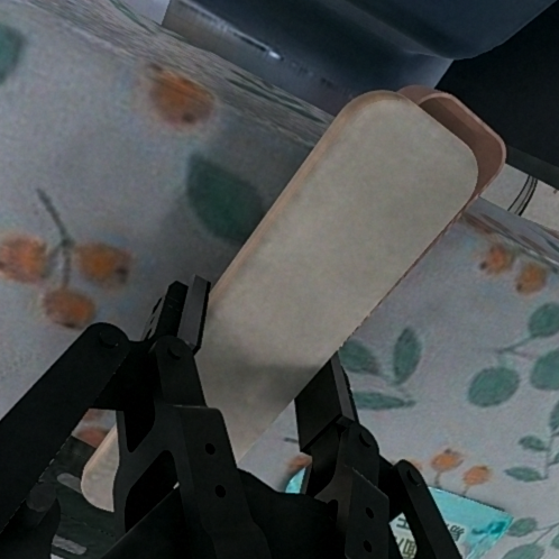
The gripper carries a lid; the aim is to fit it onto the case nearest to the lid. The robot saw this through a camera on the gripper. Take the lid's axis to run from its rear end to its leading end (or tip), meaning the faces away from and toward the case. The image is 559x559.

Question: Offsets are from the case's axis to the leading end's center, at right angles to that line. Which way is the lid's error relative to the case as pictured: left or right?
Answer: Left

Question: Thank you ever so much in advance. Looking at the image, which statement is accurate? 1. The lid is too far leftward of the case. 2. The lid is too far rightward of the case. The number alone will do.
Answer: 1

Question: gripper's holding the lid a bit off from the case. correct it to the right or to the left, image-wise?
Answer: to the right
